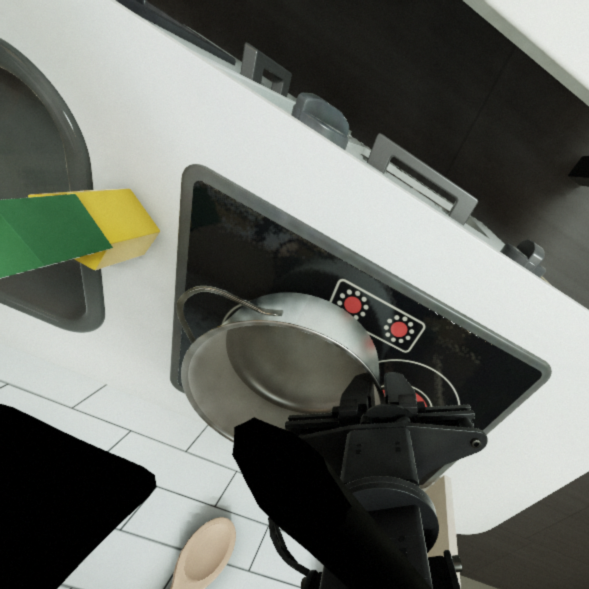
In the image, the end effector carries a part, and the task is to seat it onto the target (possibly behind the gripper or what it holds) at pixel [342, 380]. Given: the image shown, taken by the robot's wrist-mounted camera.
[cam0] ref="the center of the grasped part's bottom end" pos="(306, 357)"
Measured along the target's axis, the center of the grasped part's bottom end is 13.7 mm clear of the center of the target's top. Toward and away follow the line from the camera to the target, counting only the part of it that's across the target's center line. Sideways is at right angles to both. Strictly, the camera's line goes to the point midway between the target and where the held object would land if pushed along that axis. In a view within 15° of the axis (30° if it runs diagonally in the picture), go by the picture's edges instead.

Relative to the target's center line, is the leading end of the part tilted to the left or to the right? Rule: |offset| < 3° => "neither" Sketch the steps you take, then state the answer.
Leading end at (306, 357)
50 mm back along its center line: (288, 406)
If it were straight, that would be at (280, 400)
The difference has a component of 9.6 px to the right
At about 1.69 px/mm, that's 9.6 / 1.69 = 5.7 mm
Its rear end leans asin(5.7 / 50) = 7° that way, so its leading end points to the left
Final answer: left

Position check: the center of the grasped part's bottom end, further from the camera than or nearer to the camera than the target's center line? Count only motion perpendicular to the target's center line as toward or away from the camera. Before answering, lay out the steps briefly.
Leading end at (306, 357), target at (342, 380)
Gap along the axis ≈ 13.7 mm
Pushed straight on, it lands at (312, 348)
Its miss has a component of 15.9 px nearer to the camera
Scale that way ≈ 0.99 px/mm
Offset = 15.9 / 0.99 = 16.1 mm
Final answer: nearer

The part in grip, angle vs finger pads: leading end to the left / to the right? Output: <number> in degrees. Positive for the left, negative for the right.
-4

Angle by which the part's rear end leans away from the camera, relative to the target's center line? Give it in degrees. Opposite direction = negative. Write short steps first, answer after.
If it were straight, the part would be seen about 38° from end-on
It's seen about 40° from end-on
Its rear end leans 40 - 38 = 2° further from the camera, so its leading end points nearer to the camera
Final answer: +2
